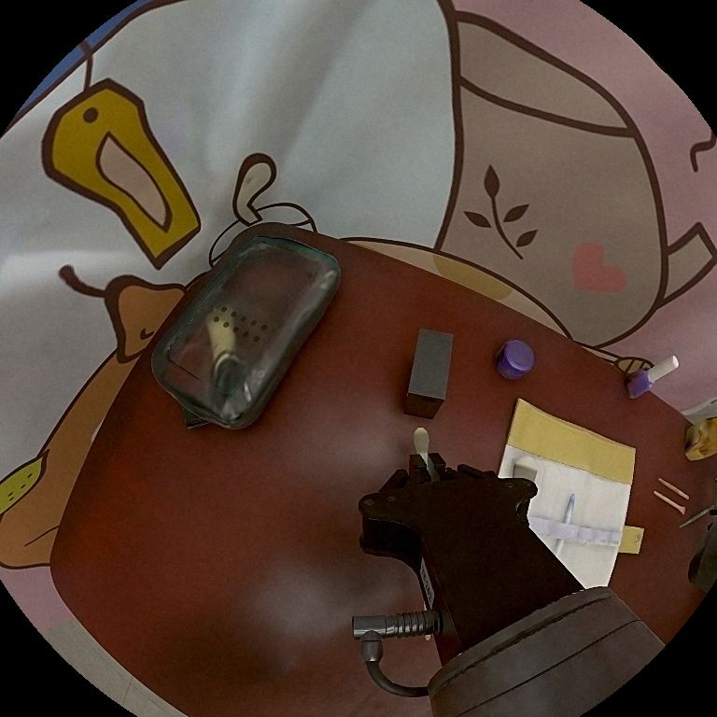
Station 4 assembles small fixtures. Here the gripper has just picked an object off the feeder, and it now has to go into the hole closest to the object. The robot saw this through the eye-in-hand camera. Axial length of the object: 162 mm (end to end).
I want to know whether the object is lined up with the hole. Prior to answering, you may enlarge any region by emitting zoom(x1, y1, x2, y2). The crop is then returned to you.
zoom(380, 380, 480, 480)
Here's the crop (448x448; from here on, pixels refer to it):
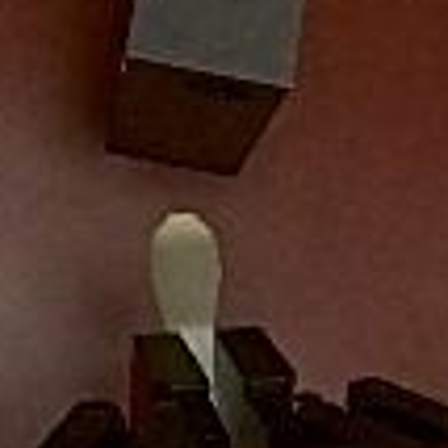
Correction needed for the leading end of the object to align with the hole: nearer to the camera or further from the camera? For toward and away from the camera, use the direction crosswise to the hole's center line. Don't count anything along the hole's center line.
Nearer
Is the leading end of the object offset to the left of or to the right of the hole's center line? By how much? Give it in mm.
1.7 mm left
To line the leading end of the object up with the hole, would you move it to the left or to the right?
Right
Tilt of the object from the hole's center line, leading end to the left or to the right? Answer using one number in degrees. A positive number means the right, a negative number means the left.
-16
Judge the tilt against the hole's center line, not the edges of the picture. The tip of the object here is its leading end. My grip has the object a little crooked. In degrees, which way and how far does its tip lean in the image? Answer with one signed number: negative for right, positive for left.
16°
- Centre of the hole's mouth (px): (215, 88)
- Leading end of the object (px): (180, 216)
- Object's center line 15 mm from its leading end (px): (188, 311)
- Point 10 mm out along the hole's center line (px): (204, 148)
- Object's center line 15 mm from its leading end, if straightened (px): (161, 309)
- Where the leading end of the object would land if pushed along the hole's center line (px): (203, 94)
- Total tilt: 16°
